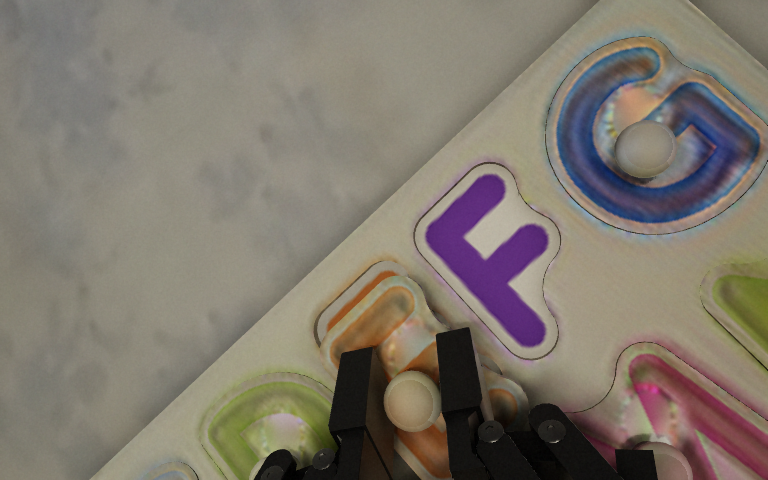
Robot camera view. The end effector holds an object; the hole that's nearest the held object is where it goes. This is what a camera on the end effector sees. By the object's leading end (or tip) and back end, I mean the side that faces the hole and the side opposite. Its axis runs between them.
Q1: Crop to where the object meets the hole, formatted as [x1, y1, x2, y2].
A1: [250, 100, 630, 480]
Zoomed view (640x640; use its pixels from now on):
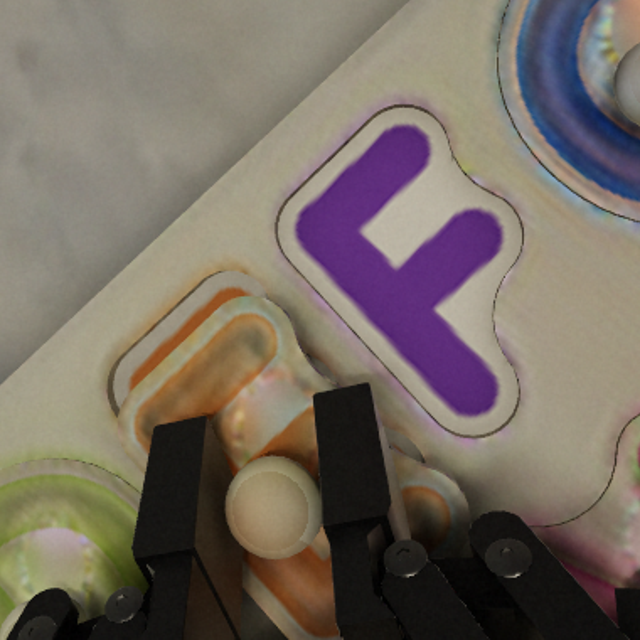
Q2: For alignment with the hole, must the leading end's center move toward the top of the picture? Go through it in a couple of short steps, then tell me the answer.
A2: Leading end at [288, 467], hole at [260, 430]
Gap along the axis ≈ 8.4 mm
Pushed straight in, it lands at [297, 455]
Its miss has a component of 23.5 px toward the bottom of the picture
Scale that way ≈ 6.76 px/mm
Offset = 23.5 / 6.76 = 3.5 mm
Answer: Yes
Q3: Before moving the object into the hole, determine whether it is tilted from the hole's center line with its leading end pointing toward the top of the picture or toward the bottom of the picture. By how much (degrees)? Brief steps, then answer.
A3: Leading end at [288, 467]
10 mm back along its center line: [276, 477]
If it were straight, that would be at [276, 482]
The difference has a component of 4.7 px toward the top of the picture
At about 7.85 px/mm, that's 4.7 / 7.85 = 0.6 mm
Its back end leans asin(0.6 / 10) = 3° that way, so its leading end points toward the bottom of the picture
Answer: 3° down
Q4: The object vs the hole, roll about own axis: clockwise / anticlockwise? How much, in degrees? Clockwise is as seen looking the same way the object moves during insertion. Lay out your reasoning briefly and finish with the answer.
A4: Across its leading end, its midline runs from [178, 348] to [408, 596]
Matched to the hole, that would run from [180, 346] to [406, 597]
So it's rolled about 1° anticlockwise
Answer: 1° anticlockwise
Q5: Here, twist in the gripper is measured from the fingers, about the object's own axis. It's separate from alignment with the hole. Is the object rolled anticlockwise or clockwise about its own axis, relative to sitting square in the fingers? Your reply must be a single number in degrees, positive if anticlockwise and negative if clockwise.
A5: 32
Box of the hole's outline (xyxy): [87, 247, 449, 621]
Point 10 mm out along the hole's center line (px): [246, 442]
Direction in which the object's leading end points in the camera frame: [0.22, 0.11, 0.97]
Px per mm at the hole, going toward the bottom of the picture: 6.7
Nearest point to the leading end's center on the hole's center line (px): [249, 440]
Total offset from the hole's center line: 6.6 mm
